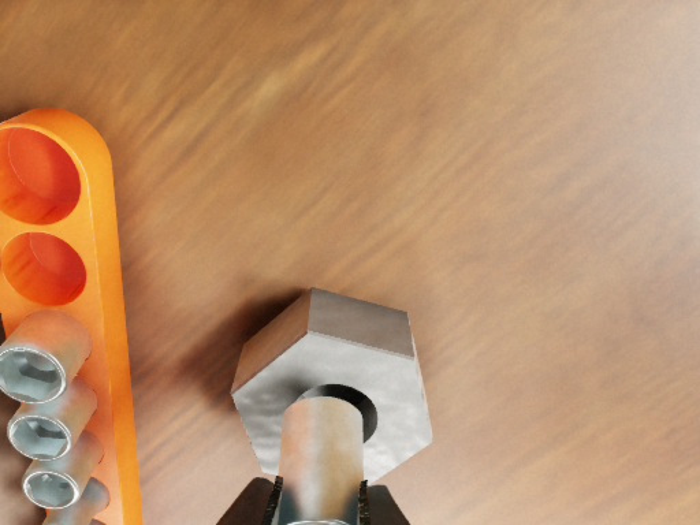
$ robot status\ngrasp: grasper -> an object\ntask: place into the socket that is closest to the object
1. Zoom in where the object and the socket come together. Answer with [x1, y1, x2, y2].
[150, 245, 430, 525]
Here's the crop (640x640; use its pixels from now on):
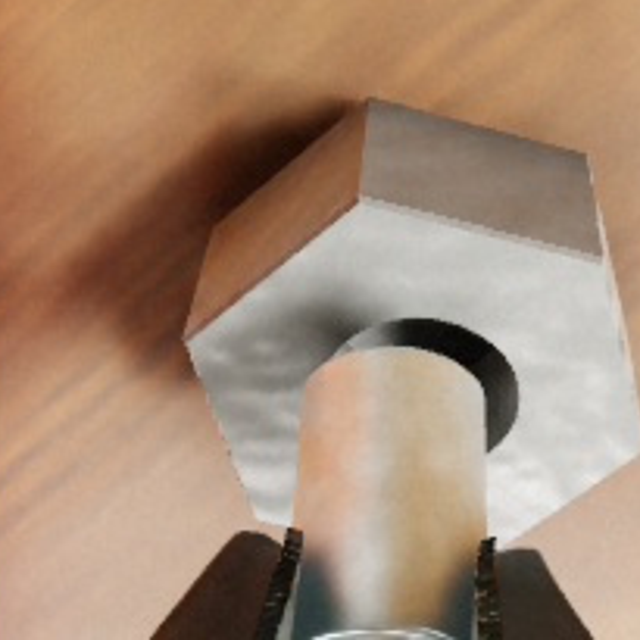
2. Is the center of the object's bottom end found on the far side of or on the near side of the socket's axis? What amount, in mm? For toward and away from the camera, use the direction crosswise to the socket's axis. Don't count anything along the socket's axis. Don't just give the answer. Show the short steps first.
Leading end at [394, 393], socket at [419, 398]
Gap along the axis ≈ 4.8 mm
Pushed straight in, it lands at [396, 352]
Its miss has a component of 45.1 px to the near side
Scale that way ≈ 9.86 px/mm
Offset = 45.1 / 9.86 = 4.6 mm
So: 4.6 mm to the near side
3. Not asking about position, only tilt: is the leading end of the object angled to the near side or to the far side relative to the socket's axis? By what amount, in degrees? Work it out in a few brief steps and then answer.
Leading end at [394, 393]
10 mm back along its center line: [387, 516]
If it were straight, that would be at [388, 489]
The difference has a component of 32.8 px to the far side
At about 10.61 px/mm, that's 32.8 / 10.61 = 3.1 mm
Its tail end leans asin(3.1 / 10) = 18° that way, so its leading end points to the near side
So: 18 degrees to the near side
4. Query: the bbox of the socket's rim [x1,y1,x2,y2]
[319, 317, 520, 474]
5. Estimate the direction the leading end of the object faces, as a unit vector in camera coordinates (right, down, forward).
[0.01, -0.70, 0.71]
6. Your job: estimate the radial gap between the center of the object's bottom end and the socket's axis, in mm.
5.0
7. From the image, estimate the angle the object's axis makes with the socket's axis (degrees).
18
